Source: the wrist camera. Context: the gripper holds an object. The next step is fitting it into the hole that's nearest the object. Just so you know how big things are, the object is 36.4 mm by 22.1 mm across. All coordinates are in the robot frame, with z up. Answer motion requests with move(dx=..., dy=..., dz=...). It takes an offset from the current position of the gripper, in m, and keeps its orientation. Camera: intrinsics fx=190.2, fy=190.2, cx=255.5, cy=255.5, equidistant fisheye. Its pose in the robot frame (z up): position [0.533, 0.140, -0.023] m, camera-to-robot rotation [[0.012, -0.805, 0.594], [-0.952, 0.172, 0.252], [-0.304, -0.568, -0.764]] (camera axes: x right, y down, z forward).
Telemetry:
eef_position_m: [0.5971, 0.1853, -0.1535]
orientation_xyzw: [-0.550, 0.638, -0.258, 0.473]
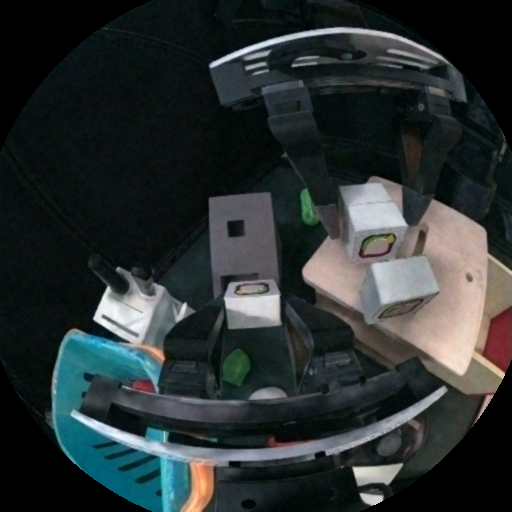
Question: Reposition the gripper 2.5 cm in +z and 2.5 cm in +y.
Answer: move(dx=0.0000, dy=0.0250, dz=0.0250)
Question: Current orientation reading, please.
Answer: [-0.550, 0.638, -0.258, 0.473]
